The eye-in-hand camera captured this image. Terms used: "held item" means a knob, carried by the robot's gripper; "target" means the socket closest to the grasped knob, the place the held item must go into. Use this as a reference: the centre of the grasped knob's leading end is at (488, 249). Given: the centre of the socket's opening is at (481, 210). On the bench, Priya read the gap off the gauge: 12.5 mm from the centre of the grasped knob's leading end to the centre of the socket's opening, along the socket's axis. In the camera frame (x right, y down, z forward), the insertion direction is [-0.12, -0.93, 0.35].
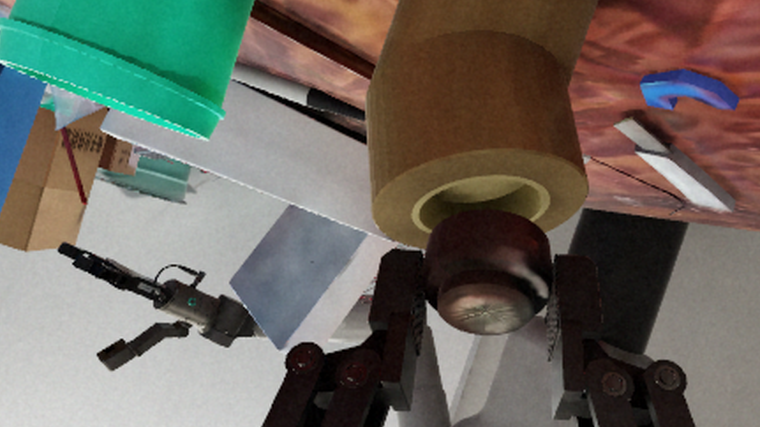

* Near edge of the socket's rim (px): (476, 180)
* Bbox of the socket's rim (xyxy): [419, 179, 542, 236]
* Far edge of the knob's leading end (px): (490, 284)
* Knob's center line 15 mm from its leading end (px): (485, 304)
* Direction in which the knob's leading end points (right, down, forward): [0.06, -0.81, 0.59]
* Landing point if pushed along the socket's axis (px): (481, 202)

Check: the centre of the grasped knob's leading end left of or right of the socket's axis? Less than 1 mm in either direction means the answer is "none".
none

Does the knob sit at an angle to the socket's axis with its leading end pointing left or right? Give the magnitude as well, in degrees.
Right, 8.7 degrees

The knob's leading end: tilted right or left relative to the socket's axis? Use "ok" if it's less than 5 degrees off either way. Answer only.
Right

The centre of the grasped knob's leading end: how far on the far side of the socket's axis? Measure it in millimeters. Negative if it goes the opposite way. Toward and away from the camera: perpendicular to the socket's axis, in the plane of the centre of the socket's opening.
-5

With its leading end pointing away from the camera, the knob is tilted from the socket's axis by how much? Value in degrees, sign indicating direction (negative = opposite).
16.3

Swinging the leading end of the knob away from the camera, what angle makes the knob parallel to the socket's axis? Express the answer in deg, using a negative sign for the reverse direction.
-16.3
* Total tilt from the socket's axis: 18.4 degrees
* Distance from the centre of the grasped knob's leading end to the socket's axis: 5 mm
